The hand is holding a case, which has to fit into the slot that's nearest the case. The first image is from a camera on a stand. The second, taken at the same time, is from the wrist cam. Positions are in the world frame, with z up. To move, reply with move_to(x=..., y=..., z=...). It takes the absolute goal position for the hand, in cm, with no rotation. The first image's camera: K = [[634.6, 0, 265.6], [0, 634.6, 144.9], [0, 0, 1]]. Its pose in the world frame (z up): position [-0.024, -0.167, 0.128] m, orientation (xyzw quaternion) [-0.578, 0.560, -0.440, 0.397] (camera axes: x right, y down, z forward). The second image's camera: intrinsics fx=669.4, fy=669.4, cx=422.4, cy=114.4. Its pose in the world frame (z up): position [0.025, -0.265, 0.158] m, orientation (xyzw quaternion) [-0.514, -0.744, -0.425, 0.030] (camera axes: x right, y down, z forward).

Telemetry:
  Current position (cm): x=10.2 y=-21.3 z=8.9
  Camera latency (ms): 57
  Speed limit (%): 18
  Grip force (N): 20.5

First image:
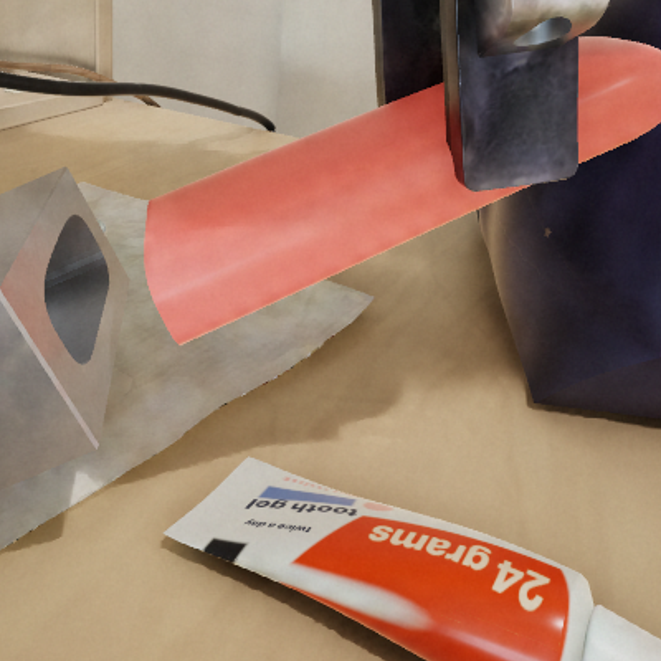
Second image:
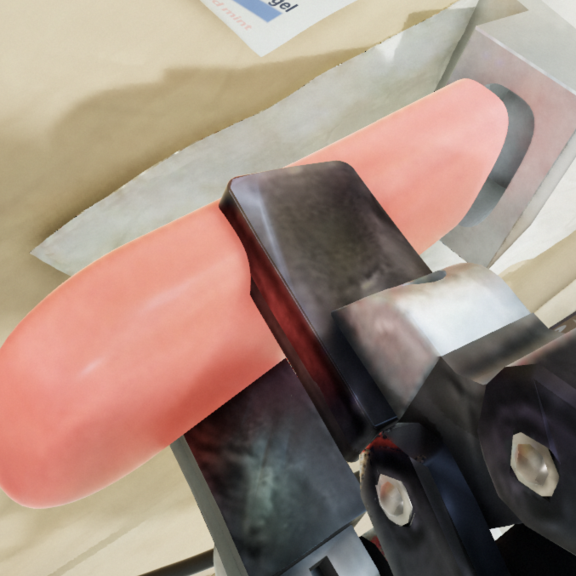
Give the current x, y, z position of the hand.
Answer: x=10.2 y=-21.3 z=8.9
